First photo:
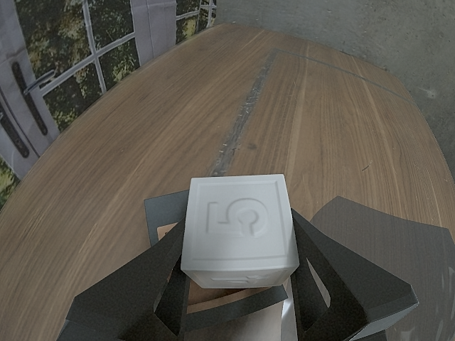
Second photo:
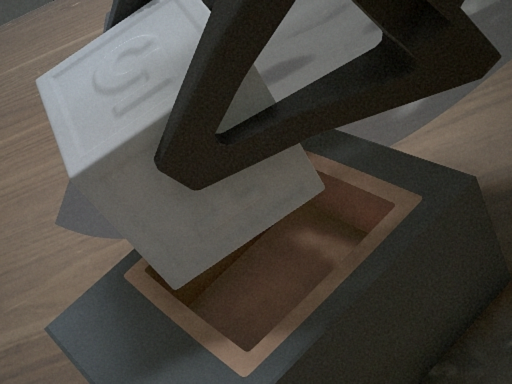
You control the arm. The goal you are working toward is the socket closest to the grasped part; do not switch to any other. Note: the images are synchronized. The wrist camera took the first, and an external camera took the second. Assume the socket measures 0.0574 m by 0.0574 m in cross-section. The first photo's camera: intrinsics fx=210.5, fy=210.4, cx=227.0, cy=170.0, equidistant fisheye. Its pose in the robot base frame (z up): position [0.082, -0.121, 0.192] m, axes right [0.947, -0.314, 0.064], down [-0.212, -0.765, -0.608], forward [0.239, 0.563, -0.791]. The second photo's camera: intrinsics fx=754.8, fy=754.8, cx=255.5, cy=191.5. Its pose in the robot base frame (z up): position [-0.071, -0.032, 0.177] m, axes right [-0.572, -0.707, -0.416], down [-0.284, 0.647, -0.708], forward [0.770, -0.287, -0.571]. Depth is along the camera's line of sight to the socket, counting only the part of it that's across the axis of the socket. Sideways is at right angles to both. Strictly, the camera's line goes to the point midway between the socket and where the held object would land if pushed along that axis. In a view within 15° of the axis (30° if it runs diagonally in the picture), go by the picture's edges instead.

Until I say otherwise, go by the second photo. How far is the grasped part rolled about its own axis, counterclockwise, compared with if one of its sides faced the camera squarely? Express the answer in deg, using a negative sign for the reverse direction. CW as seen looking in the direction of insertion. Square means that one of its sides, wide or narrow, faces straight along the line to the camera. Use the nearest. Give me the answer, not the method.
-3
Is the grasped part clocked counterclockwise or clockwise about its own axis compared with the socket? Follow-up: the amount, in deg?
Clockwise, 18°
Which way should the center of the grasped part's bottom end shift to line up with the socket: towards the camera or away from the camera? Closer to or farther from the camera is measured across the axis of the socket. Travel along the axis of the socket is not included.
Towards
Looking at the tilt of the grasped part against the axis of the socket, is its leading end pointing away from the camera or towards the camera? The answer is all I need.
Away
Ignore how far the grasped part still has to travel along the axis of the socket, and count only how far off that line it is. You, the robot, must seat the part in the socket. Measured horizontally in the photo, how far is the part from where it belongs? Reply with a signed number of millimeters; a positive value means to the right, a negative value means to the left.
-2.8 mm
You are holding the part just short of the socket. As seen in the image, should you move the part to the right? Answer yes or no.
Yes
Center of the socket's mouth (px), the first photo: (211, 258)
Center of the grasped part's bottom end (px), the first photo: (240, 252)
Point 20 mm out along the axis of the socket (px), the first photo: (211, 251)
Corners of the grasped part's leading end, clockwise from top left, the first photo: (205, 220), (273, 217), (281, 285), (201, 288)
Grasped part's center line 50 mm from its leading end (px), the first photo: (238, 218)
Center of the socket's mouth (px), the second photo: (262, 239)
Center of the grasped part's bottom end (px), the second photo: (220, 190)
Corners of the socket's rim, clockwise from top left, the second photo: (141, 270), (273, 152), (398, 203), (247, 355)
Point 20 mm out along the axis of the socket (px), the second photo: (231, 190)
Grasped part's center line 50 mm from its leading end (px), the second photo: (133, 72)
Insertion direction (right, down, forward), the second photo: [0.42, 0.71, 0.57]
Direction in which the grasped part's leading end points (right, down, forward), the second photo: [0.42, 0.61, 0.68]
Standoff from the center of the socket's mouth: 9.0 mm
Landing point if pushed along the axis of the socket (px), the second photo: (233, 211)
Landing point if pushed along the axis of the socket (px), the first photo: (239, 255)
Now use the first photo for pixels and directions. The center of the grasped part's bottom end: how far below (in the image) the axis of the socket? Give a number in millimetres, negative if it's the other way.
-2.9
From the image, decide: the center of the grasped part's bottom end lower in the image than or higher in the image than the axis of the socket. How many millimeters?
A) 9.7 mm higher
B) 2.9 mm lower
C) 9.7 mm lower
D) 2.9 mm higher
D
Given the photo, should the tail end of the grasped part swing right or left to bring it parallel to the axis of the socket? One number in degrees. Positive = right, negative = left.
+8
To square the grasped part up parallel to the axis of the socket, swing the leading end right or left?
Left
